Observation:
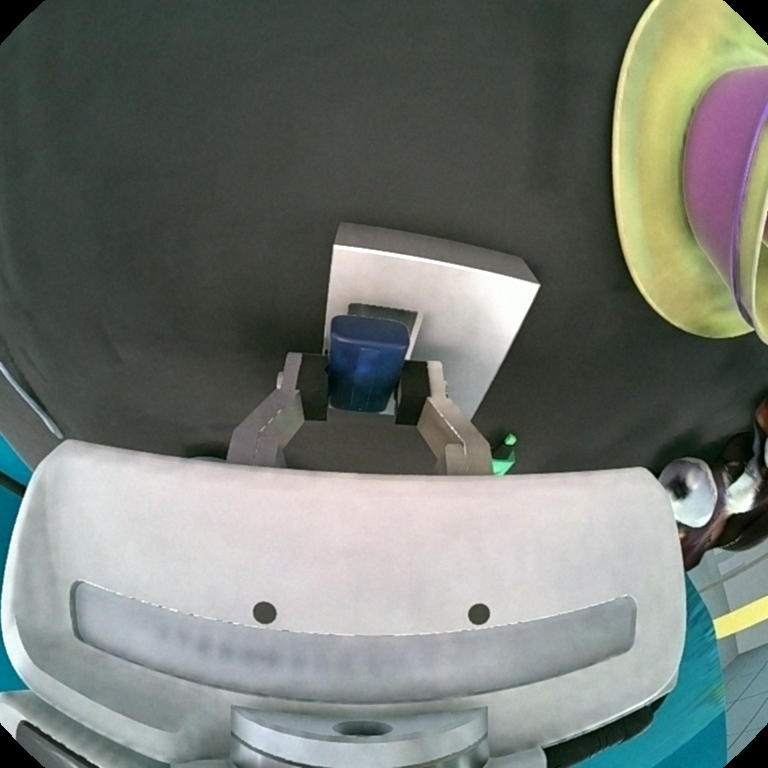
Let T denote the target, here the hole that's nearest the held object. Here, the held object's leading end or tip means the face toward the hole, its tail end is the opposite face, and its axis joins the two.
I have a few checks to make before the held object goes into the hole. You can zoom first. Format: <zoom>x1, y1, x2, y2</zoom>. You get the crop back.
<zoom>280, 250, 470, 440</zoom>
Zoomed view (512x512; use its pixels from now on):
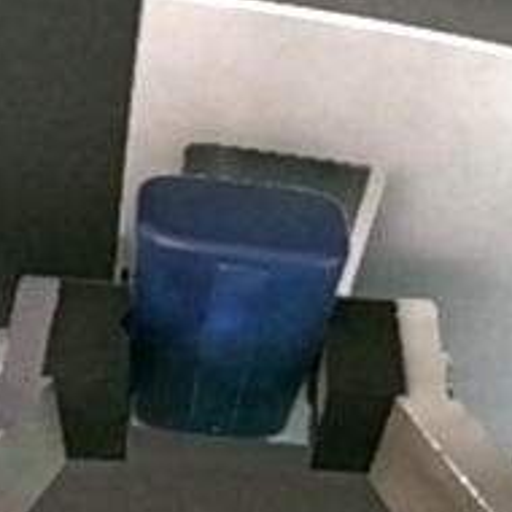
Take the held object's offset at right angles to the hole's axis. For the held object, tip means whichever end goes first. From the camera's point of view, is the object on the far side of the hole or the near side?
The near side
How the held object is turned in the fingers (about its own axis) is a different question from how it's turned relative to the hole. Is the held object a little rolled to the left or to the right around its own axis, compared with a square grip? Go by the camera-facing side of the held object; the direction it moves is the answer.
right
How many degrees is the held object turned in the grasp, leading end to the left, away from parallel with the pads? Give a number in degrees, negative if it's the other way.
-1
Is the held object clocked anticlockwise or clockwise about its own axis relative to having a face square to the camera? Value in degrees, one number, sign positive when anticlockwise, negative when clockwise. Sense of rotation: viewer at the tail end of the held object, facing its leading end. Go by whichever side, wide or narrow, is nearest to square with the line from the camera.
-5
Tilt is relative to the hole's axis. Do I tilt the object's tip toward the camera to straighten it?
No.
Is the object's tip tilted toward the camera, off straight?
Yes.
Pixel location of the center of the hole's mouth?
(263, 269)
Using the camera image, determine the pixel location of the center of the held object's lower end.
(224, 282)
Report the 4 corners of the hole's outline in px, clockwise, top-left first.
(185, 139), (388, 168), (325, 375), (157, 356)
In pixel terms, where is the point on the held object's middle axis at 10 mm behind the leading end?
(221, 340)
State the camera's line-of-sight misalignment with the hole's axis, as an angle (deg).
40
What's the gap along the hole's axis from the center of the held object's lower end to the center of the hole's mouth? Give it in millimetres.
6.9 mm
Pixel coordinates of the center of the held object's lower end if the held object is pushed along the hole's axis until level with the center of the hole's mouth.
(226, 249)
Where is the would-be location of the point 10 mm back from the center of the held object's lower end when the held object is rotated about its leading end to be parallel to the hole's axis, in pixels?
(221, 335)
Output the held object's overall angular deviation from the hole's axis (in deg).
5
